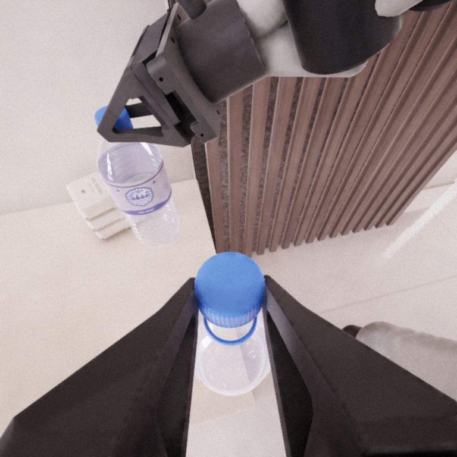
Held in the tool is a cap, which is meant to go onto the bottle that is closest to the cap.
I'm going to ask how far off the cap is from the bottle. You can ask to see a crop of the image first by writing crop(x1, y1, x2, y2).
crop(150, 240, 280, 370)
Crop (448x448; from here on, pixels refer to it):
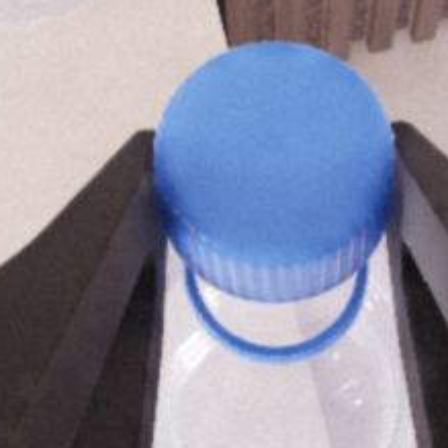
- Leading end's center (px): [275, 185]
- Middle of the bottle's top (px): [275, 239]
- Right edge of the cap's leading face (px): [390, 182]
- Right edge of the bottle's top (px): [362, 236]
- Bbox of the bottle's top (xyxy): [190, 158, 360, 328]
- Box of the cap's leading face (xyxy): [159, 83, 391, 304]
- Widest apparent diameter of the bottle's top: 174 px
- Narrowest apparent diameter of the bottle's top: 170 px
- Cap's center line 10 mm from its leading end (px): [274, 152]
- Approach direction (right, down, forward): [0.01, 0.57, 0.82]
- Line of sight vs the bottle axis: 17 degrees
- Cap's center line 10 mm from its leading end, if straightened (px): [274, 155]
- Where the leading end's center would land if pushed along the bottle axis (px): [276, 240]
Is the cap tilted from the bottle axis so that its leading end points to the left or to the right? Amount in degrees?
0 degrees
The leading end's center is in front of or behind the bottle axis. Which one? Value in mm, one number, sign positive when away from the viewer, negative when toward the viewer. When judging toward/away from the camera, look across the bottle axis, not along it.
0
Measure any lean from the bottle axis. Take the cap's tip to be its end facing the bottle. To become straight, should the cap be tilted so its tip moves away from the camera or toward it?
It should be tilted so its tip moves away from the camera.
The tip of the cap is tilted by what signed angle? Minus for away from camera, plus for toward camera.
+2°
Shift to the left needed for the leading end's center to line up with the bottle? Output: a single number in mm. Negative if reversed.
0
